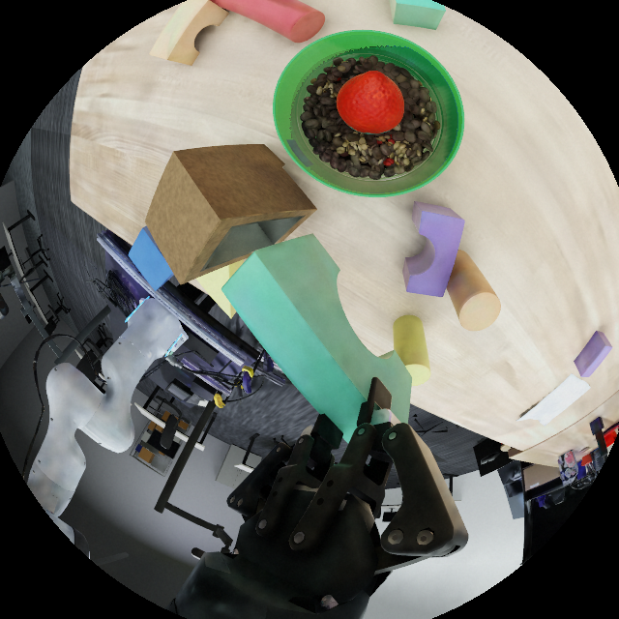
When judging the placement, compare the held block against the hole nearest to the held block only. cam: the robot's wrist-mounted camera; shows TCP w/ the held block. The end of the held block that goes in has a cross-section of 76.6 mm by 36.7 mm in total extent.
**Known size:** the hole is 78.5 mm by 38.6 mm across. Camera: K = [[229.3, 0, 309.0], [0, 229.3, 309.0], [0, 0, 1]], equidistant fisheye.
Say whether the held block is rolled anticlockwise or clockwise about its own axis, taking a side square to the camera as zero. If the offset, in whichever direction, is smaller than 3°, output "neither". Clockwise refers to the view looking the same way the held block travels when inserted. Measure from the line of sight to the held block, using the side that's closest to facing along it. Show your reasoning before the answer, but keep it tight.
Across its leading end, its midline runs from [256, 270] to [289, 239]
Square to the camera, that would run from [250, 272] to [293, 239]
So it's rolled about 33° anticlockwise
Answer: anticlockwise
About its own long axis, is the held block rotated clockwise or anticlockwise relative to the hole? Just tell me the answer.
clockwise
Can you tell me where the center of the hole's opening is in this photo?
[258, 238]
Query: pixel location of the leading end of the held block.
[271, 255]
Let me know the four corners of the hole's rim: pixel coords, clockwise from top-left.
[234, 227], [303, 216], [273, 244], [204, 269]
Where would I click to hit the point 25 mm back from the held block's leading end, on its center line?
[294, 285]
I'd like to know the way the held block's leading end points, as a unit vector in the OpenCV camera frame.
[-0.60, -0.80, -0.10]
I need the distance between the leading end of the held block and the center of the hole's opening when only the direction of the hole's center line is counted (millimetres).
16.4 mm
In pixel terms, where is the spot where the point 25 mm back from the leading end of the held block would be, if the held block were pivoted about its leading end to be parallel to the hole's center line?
[293, 285]
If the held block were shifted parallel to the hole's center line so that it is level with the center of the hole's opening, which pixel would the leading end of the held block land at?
[258, 237]
